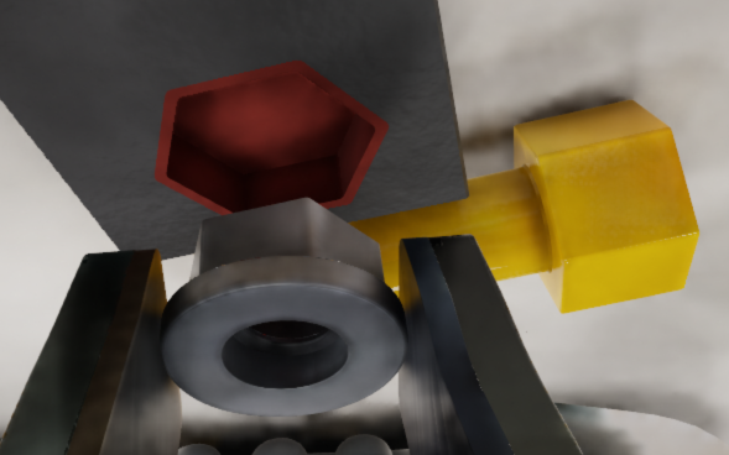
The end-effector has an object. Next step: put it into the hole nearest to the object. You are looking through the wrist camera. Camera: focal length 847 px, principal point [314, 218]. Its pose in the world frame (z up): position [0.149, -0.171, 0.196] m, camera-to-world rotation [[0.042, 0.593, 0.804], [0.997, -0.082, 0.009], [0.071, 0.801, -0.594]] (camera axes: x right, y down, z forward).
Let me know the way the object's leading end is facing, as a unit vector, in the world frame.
[0.09, 0.01, -1.00]

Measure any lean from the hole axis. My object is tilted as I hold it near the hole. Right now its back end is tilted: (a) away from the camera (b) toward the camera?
b

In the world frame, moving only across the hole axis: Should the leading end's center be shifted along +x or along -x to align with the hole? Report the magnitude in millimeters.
2.8 mm -x

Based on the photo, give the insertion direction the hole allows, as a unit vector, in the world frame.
[0.00, 0.00, -1.00]

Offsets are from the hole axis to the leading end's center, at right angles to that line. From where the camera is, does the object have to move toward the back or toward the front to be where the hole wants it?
front

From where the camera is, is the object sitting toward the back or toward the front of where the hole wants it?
back

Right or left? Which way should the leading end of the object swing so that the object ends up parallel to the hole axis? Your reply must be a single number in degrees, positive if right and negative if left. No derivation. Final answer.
-1

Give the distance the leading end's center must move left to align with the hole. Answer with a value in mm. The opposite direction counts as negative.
0.8

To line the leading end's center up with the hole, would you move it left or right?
left

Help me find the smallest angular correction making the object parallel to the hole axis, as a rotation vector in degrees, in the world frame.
[-1, 5, 0]

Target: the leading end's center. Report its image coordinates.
[280, 261]

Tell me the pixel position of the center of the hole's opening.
[267, 152]

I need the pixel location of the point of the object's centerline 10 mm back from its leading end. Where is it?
[283, 341]

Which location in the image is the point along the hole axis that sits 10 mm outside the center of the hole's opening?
[270, 224]

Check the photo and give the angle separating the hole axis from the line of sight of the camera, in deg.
49

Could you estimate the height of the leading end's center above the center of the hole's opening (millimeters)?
13.0

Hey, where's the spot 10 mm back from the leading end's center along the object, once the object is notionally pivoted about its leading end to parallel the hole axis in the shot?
[285, 345]

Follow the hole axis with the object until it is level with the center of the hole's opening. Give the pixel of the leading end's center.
[275, 167]
